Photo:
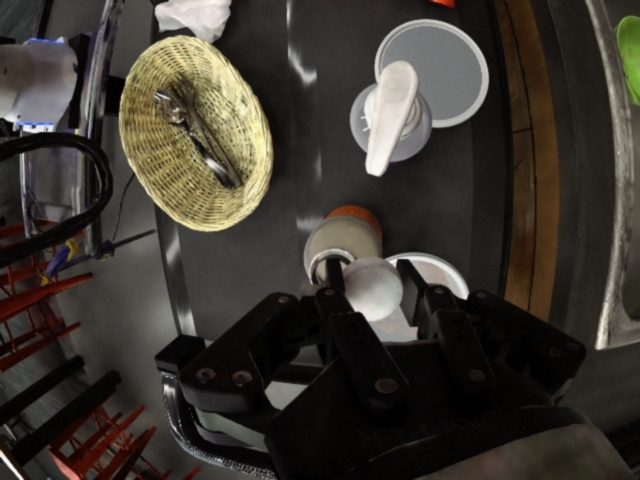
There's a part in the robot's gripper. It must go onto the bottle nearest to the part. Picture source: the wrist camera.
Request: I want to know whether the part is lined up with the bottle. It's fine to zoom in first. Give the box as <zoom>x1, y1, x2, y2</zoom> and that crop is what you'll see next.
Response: <zoom>270, 190, 480, 400</zoom>
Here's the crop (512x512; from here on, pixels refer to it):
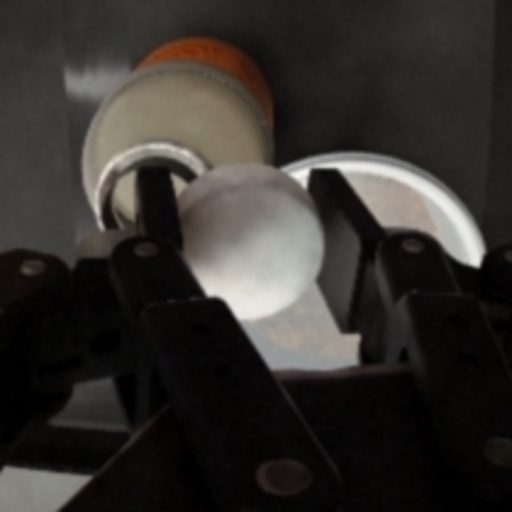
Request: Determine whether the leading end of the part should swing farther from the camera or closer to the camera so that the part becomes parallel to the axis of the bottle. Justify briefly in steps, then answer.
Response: Leading end at (241, 234)
10 mm back along its center line: (247, 259)
If it were straight, that would be at (239, 251)
The difference has a component of 6.3 px farther from the camera
At about 4.44 px/mm, that's 6.3 / 4.44 = 1.4 mm
Its tail end leans asin(1.4 / 10) = 8° that way, so its leading end points closer to the camera
Answer: farther
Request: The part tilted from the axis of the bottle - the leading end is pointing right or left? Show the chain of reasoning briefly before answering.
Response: Leading end at (241, 234)
10 mm back along its center line: (247, 259)
If it were straight, that would be at (239, 251)
The difference has a component of 9.6 px right
At about 4.78 px/mm, that's 9.6 / 4.78 = 2.0 mm
Its tail end leans asin(2.0 / 10) = 12° that way, so its leading end points left
Answer: left
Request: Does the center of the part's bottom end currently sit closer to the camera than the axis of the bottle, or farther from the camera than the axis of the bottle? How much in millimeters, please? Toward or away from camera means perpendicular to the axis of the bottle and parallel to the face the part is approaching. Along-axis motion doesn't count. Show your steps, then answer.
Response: Leading end at (241, 234), bottle at (159, 208)
Gap along the axis ≈ 30.6 mm
Pushed straight on, it lands at (246, 190)
Its miss has a component of 40.0 px closer to the camera
Scale that way ≈ 3.62 px/mm
Offset = 40.0 / 3.62 = 11.0 mm
Answer: closer, 11.0 mm
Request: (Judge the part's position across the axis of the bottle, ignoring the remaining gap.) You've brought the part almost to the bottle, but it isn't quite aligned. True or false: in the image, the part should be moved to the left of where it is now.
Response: True
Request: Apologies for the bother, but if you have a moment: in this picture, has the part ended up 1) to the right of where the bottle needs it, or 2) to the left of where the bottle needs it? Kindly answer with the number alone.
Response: 1
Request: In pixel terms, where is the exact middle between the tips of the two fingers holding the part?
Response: (235, 203)
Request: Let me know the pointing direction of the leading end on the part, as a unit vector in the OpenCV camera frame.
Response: [0.02, -0.40, 0.92]
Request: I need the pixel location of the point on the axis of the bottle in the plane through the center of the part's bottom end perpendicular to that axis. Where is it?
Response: (139, 253)
